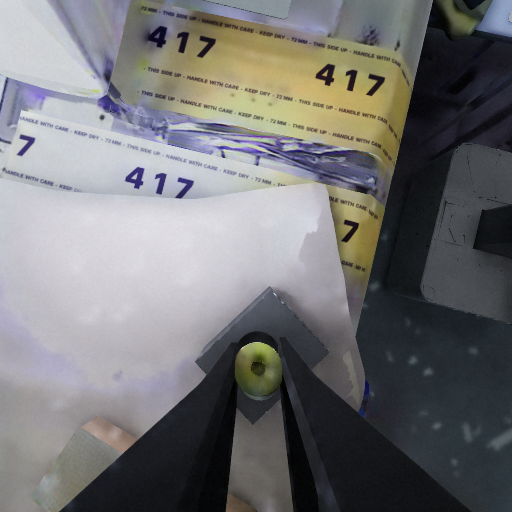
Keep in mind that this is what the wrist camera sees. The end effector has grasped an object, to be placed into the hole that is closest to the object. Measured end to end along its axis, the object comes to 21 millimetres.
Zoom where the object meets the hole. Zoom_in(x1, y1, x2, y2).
zoom_in(160, 290, 340, 470)
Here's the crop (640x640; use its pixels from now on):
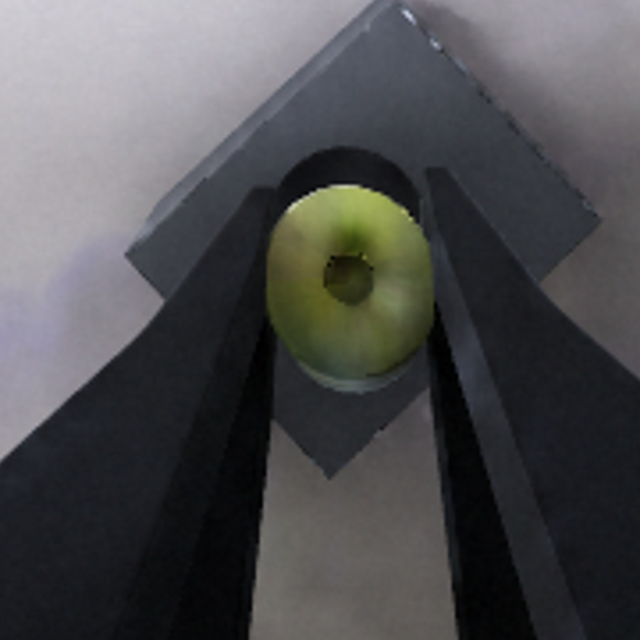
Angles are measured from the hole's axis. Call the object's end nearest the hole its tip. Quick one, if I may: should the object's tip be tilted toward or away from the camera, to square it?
Toward
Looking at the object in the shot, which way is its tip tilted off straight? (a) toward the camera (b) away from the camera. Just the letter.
b
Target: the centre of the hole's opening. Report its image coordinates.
(348, 228)
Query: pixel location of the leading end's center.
(350, 304)
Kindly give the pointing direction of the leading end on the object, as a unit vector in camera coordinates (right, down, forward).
[0.02, 0.59, 0.81]
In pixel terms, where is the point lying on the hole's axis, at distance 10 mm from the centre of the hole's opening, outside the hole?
(348, 255)
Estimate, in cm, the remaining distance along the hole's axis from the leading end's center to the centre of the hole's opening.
2.58 cm
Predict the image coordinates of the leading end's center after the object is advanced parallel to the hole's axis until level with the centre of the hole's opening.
(350, 227)
